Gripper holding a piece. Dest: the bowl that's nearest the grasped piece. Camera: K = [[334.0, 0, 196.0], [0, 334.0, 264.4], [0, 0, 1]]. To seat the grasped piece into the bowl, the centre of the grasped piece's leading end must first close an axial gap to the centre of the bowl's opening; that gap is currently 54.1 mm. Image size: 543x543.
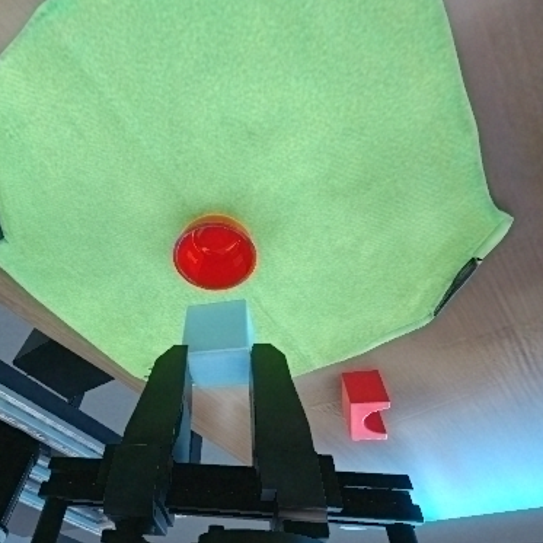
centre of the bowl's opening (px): x=214, y=259
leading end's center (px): x=221, y=320
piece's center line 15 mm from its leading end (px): x=220, y=350
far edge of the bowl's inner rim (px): x=212, y=287
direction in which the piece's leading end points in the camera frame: [0.08, -0.65, 0.75]
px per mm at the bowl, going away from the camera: 1.4
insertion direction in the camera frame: [0.10, -0.60, 0.79]
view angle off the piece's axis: 50 degrees
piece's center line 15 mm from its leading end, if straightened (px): x=220, y=349
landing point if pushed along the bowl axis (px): x=225, y=247
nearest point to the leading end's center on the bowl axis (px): x=207, y=332

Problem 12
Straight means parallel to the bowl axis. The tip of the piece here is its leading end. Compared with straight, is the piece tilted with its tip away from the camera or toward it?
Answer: It's tilted with its tip toward the camera.

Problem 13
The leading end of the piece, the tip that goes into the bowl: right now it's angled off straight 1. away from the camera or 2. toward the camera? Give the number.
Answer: 2

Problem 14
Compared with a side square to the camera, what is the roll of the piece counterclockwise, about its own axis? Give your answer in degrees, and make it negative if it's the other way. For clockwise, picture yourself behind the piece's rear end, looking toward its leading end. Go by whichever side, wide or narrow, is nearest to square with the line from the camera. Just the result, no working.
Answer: 13

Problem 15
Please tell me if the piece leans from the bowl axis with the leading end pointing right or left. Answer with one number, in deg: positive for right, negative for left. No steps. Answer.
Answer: -1

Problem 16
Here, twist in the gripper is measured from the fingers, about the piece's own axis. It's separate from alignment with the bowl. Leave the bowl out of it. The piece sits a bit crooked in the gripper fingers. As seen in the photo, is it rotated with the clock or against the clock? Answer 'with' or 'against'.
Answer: against

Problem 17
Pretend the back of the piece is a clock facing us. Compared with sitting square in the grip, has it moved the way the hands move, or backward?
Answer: It has moved backward, 10°.

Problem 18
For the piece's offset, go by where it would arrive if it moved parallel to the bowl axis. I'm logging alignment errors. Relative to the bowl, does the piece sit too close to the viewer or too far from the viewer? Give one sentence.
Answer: It sits too close to the viewer.
